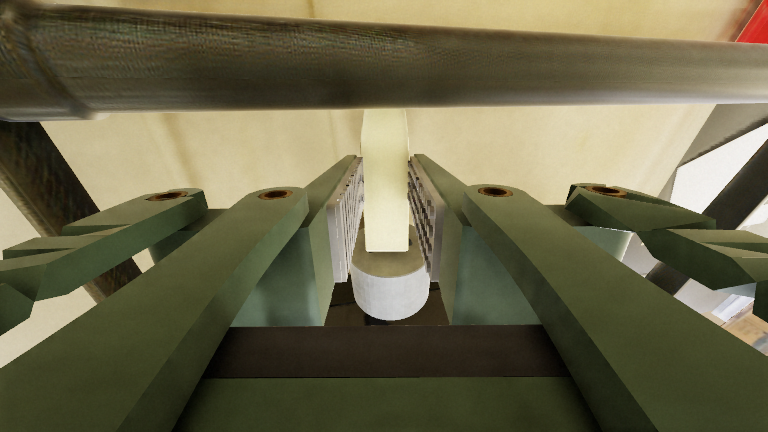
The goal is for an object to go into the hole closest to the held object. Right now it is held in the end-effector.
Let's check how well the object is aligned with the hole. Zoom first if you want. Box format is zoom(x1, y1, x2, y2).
zoom(280, 90, 510, 320)
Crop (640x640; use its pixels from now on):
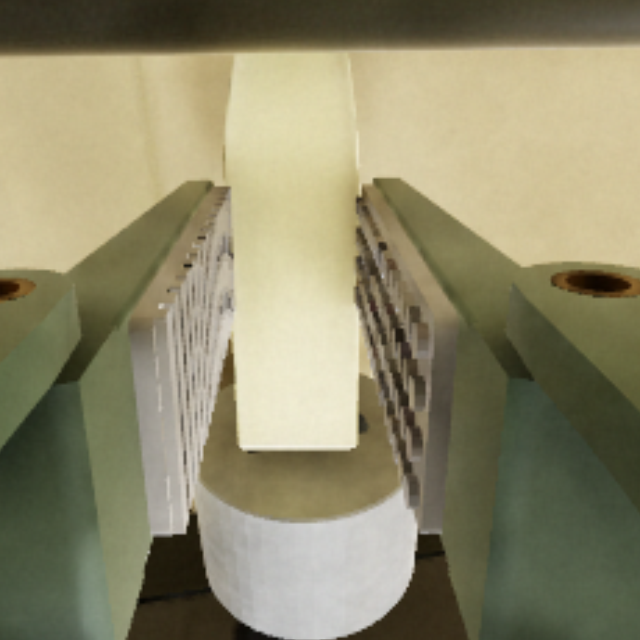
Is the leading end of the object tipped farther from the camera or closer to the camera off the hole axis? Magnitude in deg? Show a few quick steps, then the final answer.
If it were straight, the object would be seen about 48° from end-on
It's seen about 63° from end-on
Its tail end leans 63 - 48 = 15° farther from the camera, so its leading end points closer to the camera
So: 15° closer
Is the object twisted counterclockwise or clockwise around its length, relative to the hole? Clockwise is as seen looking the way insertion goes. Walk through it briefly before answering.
Across its leading end, its midline runs from (239, 447) to (356, 446)
Matched to the hole, that would run from (239, 453) to (353, 439)
So it's rolled about 14° clockwise
So: clockwise
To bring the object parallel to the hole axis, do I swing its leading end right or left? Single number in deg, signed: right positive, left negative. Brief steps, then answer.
Leading end at (297, 446)
50 mm back along its center line: (292, 180)
If it were straight, that would be at (288, 200)
The difference has a component of 4.9 px right
At about 6.19 px/mm, that's 4.9 / 6.19 = 0.8 mm
Its tail end leans asin(0.8 / 50) = 1° that way, so its leading end points left
So: 1
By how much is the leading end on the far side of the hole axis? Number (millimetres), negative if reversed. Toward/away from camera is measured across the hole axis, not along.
-8.2
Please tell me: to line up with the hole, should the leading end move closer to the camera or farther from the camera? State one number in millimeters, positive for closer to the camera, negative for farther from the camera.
-8.2
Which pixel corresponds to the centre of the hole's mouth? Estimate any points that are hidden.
(305, 431)
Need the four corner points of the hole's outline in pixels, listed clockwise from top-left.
(239, 431), (360, 410), (371, 431), (245, 454)
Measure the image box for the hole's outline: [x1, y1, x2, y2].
[239, 410, 371, 454]
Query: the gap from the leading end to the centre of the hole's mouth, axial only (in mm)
3.3
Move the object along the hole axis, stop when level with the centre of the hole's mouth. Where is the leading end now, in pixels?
(298, 459)
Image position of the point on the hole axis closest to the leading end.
(304, 419)
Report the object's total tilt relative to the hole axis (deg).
15
